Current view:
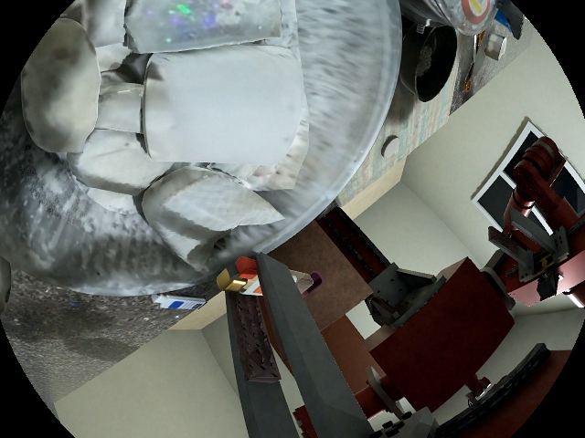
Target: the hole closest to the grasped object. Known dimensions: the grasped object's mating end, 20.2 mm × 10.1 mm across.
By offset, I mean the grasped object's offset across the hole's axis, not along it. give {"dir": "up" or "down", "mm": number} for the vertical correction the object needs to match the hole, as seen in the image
{"dir": "up", "mm": 2.7}
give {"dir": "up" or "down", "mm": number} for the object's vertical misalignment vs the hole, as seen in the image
{"dir": "down", "mm": 2.7}
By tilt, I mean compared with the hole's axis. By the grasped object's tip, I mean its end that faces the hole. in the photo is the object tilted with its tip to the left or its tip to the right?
right
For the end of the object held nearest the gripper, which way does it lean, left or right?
left
